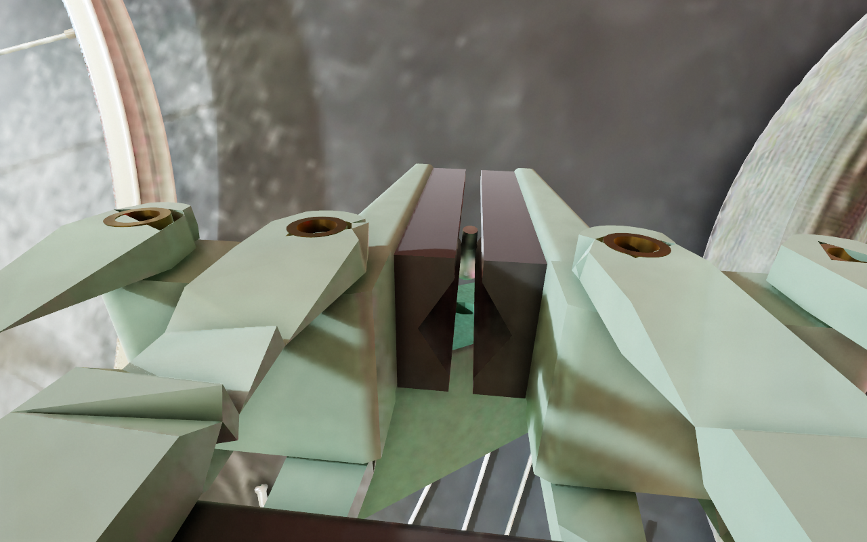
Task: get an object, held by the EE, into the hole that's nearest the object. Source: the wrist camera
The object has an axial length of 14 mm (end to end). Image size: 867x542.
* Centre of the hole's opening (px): [464, 308]
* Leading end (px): [466, 274]
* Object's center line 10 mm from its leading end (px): [469, 242]
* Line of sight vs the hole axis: 68°
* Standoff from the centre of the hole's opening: 0.94 cm
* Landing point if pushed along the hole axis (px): [463, 308]
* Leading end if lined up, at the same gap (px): [467, 274]
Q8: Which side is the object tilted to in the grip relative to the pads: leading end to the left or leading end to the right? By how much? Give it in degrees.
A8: Left, 1°
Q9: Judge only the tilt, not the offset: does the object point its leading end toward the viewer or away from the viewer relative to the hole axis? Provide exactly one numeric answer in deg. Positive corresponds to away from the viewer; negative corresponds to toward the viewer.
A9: 21
